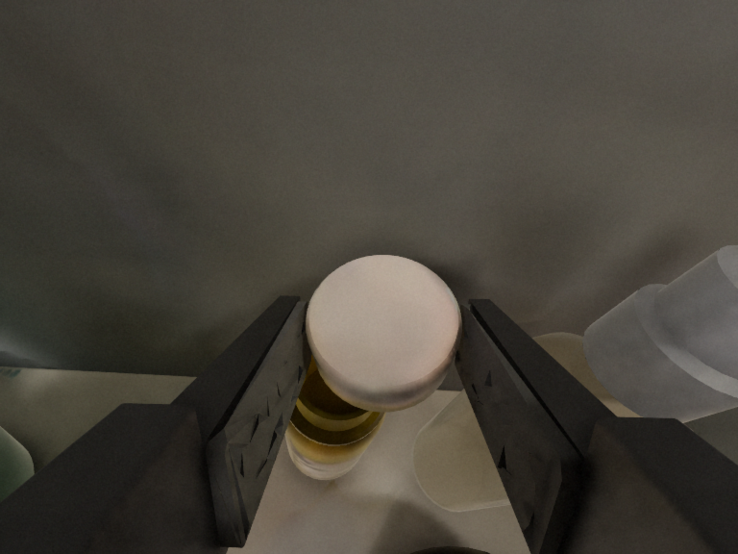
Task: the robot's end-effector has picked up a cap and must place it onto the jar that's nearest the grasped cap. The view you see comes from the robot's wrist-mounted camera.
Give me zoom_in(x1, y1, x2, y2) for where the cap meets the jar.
zoom_in(280, 220, 520, 460)
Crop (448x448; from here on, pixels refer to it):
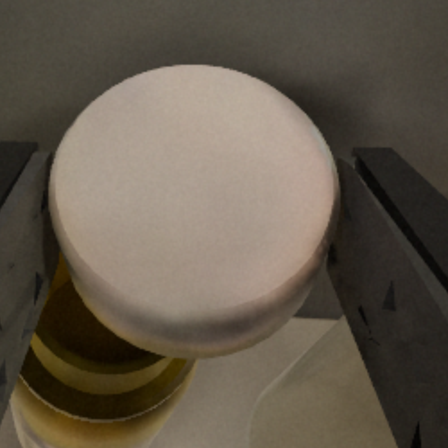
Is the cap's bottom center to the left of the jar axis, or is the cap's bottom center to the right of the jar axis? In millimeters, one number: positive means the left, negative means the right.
-8.1
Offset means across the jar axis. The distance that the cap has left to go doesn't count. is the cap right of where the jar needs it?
yes
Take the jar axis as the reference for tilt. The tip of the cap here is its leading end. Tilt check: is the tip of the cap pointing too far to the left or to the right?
right
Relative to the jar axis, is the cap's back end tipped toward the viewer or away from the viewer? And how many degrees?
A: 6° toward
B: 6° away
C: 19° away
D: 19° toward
A
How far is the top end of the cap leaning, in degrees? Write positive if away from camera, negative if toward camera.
-6°
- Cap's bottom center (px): [191, 226]
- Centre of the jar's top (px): [113, 280]
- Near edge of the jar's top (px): [83, 370]
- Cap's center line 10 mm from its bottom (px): [192, 188]
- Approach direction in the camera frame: [-0.15, 0.63, 0.76]
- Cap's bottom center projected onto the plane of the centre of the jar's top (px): [168, 286]
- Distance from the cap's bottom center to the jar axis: 8.2 mm
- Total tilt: 11°
